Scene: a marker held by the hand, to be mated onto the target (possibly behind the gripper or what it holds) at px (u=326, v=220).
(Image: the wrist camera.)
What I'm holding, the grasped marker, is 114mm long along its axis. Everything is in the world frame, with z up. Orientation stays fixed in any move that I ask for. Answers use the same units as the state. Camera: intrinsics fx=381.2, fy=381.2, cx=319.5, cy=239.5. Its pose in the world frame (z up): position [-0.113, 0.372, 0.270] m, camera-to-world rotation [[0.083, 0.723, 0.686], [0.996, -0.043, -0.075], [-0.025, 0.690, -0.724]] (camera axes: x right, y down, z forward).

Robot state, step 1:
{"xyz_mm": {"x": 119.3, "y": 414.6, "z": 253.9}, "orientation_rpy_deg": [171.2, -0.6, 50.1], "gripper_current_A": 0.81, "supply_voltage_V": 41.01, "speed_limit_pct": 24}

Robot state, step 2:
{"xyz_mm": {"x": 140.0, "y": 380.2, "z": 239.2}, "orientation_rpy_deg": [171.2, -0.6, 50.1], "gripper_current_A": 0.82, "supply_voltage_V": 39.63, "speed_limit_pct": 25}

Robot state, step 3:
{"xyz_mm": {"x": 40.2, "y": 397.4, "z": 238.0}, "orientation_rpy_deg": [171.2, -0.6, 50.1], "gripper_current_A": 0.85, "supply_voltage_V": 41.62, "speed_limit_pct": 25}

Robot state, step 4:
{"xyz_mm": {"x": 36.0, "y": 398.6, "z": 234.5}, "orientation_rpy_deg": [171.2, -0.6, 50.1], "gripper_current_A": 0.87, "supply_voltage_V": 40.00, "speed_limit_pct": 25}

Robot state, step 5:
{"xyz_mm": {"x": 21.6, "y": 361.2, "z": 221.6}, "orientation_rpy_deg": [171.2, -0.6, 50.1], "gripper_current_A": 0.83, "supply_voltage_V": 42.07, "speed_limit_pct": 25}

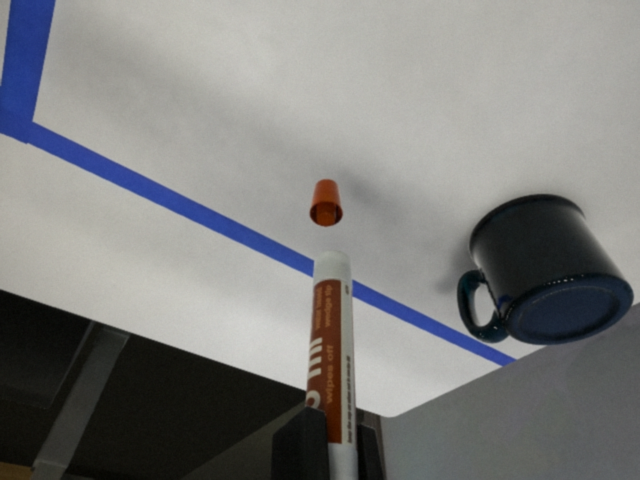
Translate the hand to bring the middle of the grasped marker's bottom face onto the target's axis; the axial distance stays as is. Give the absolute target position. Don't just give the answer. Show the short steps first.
Now at {"x": 21.6, "y": 361.2, "z": 221.6}
Move by {"x": 1.9, "y": -3.8, "z": 0.0}
x: 21.6 + 1.9 = 23.5
y: 361.2 - 3.8 = 357.4
z: 221.6 + 0.0 = 221.6
=> {"x": 23.5, "y": 357.4, "z": 221.6}
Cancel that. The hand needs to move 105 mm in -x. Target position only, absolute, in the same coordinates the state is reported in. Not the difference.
{"x": -83.4, "y": 361.2, "z": 221.6}
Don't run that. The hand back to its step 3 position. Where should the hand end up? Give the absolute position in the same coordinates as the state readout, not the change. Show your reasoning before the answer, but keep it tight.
Now at {"x": 21.6, "y": 361.2, "z": 221.6}
Move by {"x": 18.6, "y": 36.2, "z": 16.4}
x: 21.6 + 18.6 = 40.2
y: 361.2 + 36.2 = 397.4
z: 221.6 + 16.4 = 238.0
=> {"x": 40.2, "y": 397.4, "z": 238.0}
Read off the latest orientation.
[171.2, -0.6, 50.1]
